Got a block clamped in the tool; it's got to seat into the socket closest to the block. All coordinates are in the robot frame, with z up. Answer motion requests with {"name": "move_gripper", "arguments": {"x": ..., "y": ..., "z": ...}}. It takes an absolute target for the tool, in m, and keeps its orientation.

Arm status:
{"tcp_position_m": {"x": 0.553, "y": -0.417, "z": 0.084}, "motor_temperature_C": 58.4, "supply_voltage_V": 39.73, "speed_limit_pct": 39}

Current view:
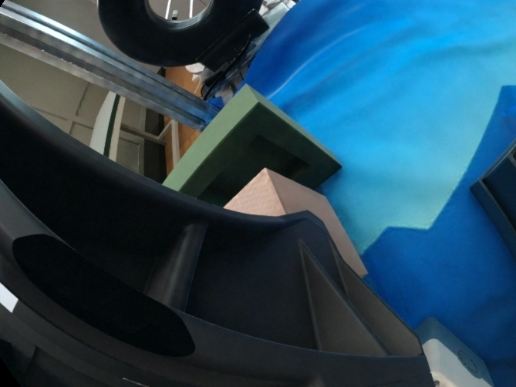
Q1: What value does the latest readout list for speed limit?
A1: 39%
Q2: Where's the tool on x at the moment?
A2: 0.553 m
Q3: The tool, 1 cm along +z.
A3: {"name": "move_gripper", "arguments": {"x": 0.553, "y": -0.417, "z": 0.094}}
